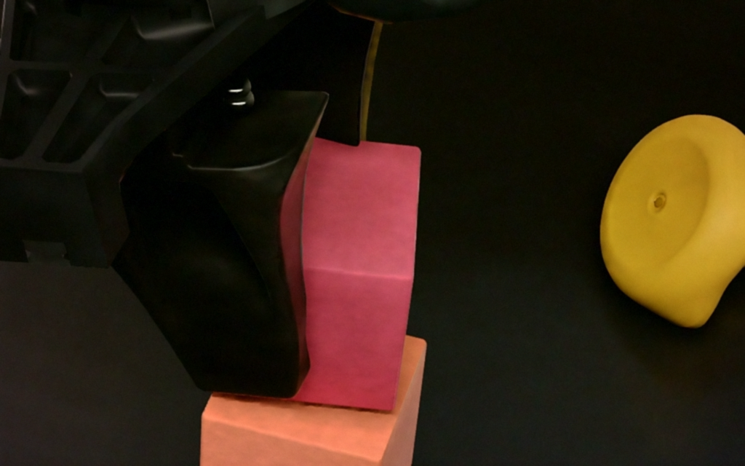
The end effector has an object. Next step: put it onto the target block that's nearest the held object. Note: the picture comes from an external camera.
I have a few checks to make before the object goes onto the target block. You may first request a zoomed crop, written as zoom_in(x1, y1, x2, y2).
zoom_in(110, 66, 510, 466)
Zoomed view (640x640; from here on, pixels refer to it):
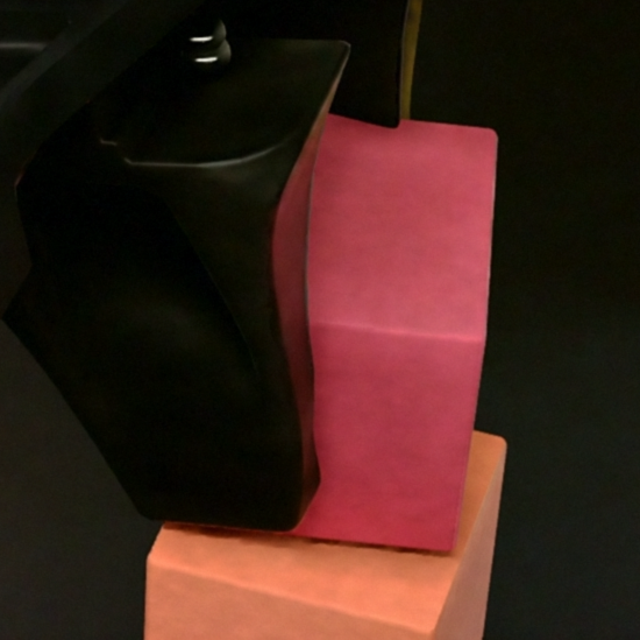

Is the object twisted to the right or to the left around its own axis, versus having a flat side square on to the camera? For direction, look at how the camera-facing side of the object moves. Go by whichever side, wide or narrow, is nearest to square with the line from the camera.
Left

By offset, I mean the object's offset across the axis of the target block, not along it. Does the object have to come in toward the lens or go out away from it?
in

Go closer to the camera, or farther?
Closer.

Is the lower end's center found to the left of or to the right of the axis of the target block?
Left

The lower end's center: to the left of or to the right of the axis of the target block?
Left

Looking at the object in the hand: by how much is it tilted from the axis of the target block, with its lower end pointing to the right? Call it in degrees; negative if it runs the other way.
1

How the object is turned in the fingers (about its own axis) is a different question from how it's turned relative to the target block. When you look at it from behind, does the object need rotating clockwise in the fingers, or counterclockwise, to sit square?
clockwise

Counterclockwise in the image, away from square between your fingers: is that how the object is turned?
Yes

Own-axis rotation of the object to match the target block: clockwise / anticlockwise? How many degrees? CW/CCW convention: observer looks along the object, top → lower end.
Clockwise, 11°

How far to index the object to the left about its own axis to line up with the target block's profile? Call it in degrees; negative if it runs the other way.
11
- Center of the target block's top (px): (330, 496)
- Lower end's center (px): (323, 432)
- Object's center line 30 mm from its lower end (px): (336, 246)
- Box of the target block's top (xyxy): [143, 366, 511, 634]
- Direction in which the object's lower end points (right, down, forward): [-0.06, 0.74, 0.67]
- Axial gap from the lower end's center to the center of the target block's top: 2.5 mm
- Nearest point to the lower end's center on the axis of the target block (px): (332, 481)
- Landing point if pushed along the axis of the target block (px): (322, 447)
